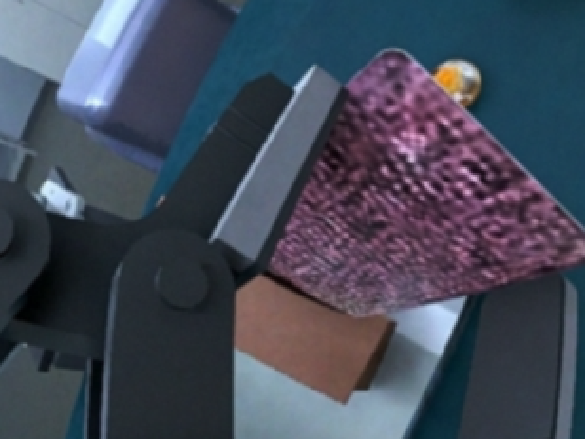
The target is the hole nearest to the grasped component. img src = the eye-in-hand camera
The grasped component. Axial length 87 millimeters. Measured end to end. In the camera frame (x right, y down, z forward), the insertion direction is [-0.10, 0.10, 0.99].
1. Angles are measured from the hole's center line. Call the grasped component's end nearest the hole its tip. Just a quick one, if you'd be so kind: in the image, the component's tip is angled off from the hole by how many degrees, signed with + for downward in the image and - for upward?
+9°
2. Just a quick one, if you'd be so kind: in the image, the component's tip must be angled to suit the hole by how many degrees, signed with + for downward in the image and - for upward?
-9°
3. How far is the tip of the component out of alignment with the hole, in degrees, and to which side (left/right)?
24 degrees, left
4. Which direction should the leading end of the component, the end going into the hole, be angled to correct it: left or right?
right
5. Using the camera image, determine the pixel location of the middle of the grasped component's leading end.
[285, 275]
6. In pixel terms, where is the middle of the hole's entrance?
[279, 279]
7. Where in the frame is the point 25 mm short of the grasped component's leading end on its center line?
[327, 257]
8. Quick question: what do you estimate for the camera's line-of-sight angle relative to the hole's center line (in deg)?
2
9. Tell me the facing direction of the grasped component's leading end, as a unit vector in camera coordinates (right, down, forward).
[-0.49, 0.25, 0.83]
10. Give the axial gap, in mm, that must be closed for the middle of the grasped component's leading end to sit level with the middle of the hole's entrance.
Unclear from nearly end-on: roughly 15 to 33 mm. A look from the side would help.
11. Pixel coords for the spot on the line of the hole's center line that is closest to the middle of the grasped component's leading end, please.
[280, 277]
